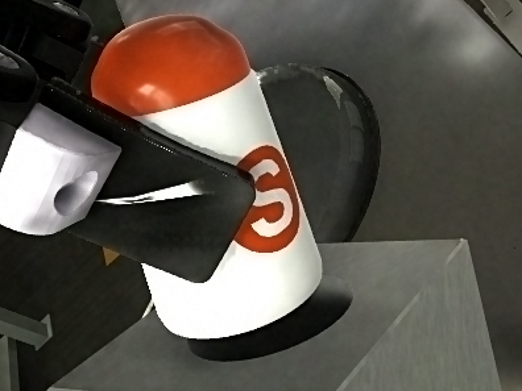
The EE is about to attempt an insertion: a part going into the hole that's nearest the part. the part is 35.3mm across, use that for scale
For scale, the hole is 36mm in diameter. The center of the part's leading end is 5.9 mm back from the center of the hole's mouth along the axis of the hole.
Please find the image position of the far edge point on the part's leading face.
[233, 258]
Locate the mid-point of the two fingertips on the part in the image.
[232, 196]
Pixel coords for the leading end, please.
[243, 291]
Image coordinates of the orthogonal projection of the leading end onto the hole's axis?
[262, 289]
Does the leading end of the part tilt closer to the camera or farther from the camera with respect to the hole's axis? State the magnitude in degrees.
Farther, 5°
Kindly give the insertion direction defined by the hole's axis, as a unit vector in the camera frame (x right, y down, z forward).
[0.24, 0.92, 0.32]
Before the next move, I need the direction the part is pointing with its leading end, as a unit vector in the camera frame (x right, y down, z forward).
[0.21, 0.89, 0.40]
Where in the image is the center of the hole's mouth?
[270, 314]
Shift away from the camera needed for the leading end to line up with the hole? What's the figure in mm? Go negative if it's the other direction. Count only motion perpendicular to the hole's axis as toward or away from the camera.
-2.6
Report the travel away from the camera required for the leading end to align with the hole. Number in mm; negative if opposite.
-2.6
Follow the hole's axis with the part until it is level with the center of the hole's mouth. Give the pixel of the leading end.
[251, 315]
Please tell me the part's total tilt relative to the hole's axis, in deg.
5°
